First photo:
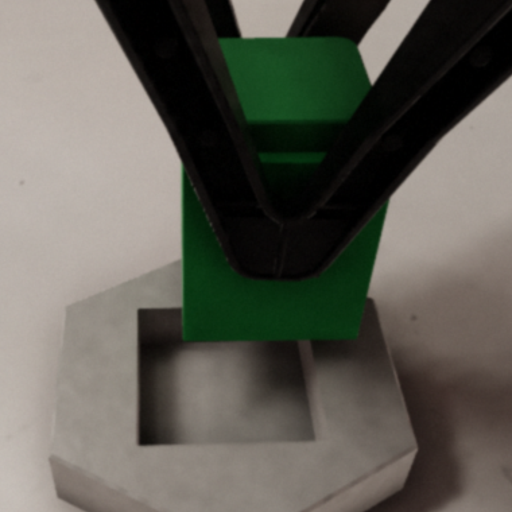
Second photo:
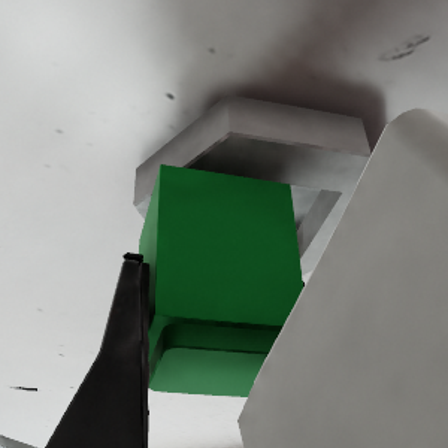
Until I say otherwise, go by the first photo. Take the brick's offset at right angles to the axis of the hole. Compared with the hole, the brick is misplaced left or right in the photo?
Right

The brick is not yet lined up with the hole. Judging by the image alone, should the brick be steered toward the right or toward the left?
Toward the left

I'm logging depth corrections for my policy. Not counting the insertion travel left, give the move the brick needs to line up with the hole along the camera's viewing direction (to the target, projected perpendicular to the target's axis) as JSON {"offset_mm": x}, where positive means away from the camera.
{"offset_mm": -18.4}

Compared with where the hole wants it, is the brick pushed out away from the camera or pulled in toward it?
Pushed out
